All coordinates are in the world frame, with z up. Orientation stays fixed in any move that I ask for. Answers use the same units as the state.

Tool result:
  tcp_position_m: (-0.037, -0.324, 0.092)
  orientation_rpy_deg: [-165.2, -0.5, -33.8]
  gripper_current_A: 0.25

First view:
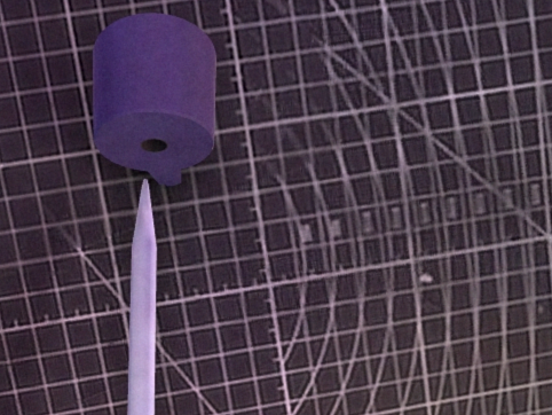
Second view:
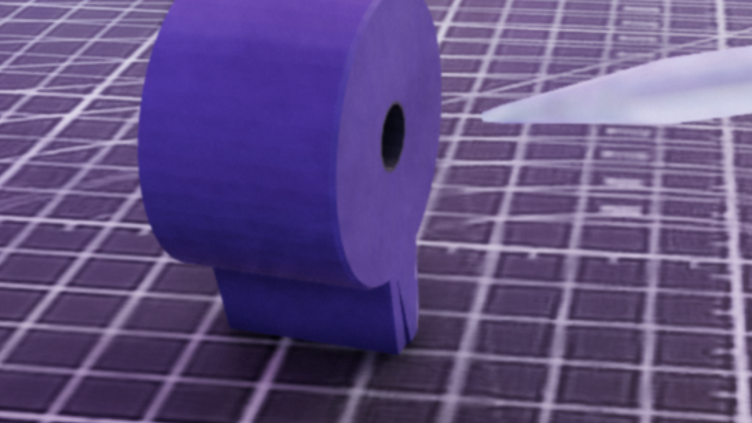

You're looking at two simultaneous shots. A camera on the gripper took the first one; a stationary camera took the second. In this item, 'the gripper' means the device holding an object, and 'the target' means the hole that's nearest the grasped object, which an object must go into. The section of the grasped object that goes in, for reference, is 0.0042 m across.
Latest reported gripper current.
0.25 A

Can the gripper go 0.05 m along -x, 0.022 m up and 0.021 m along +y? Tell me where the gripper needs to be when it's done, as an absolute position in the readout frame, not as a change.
(-0.087, -0.303, 0.114)
